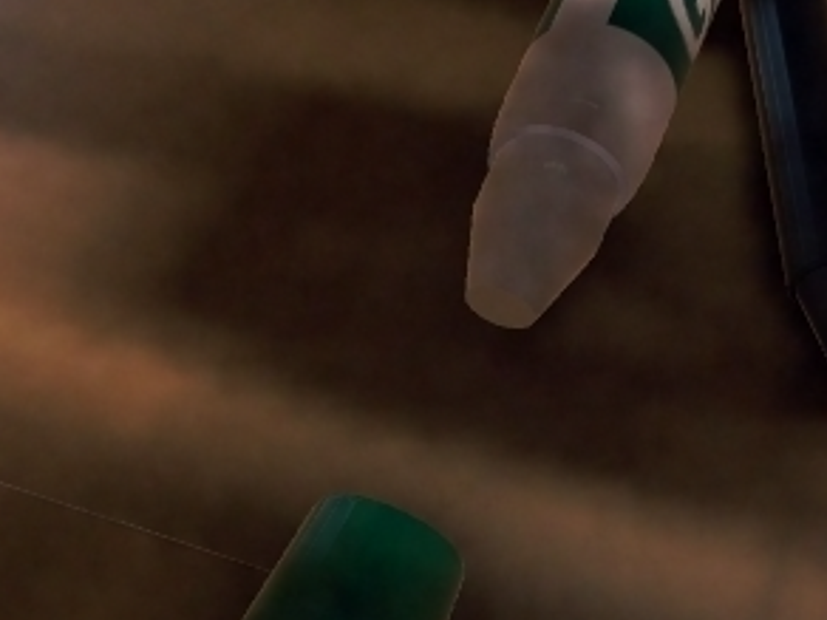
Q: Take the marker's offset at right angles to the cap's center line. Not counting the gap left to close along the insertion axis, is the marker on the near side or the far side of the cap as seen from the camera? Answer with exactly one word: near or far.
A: near
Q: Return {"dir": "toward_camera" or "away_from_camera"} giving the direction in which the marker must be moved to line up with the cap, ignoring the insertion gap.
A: {"dir": "away_from_camera"}
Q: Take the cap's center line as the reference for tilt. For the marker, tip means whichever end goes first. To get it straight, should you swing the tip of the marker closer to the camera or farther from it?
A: closer
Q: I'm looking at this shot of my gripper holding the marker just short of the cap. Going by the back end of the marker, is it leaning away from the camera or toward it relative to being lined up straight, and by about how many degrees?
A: Toward the camera, 12.4°
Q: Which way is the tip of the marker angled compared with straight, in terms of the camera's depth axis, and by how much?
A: Away from the camera, 12.4°
